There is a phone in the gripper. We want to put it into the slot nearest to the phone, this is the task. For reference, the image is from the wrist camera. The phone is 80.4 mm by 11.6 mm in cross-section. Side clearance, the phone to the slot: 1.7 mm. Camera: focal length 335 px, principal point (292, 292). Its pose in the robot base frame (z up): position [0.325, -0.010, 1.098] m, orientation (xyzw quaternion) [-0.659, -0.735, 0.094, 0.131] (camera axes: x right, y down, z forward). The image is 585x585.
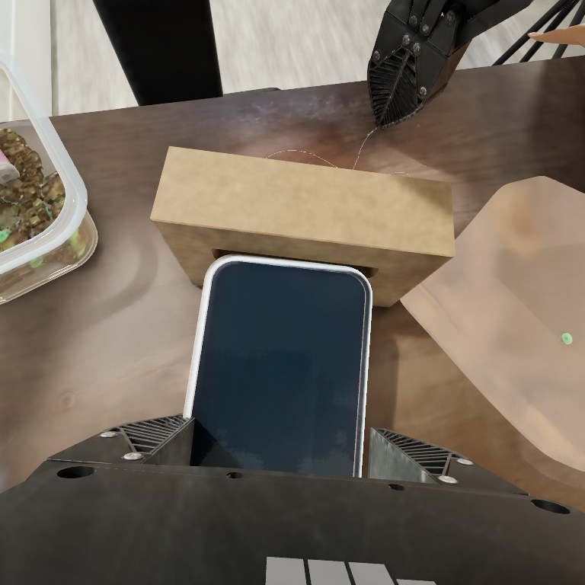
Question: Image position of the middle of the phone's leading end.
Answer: (291, 261)
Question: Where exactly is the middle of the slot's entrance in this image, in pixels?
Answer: (294, 264)
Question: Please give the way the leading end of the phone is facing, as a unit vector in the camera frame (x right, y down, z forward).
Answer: [0.11, -0.98, 0.18]
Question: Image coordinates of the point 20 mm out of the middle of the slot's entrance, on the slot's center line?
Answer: (290, 301)
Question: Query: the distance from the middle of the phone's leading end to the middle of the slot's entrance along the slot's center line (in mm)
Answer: 1.5 mm
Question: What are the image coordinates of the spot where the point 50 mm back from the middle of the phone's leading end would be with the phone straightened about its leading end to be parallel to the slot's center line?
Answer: (280, 364)
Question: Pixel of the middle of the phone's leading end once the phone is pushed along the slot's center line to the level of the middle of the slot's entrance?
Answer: (292, 259)
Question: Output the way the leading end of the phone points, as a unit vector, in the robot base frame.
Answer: [-0.99, 0.00, 0.14]
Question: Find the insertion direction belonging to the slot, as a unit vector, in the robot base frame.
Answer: [-1.00, 0.00, 0.00]
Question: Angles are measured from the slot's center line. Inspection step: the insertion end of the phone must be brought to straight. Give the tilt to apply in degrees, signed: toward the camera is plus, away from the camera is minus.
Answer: -8.0°
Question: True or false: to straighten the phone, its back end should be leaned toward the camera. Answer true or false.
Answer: true
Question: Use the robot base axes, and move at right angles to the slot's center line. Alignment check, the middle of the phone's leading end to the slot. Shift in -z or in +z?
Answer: -z
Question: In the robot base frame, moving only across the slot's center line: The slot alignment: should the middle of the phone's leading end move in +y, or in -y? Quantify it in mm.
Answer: +y, 1.8 mm
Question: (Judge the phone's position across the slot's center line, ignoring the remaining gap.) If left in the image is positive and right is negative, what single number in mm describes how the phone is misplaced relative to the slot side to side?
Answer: +1.6 mm
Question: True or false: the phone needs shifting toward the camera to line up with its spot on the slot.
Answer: False
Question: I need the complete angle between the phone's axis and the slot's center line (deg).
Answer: 8.0°
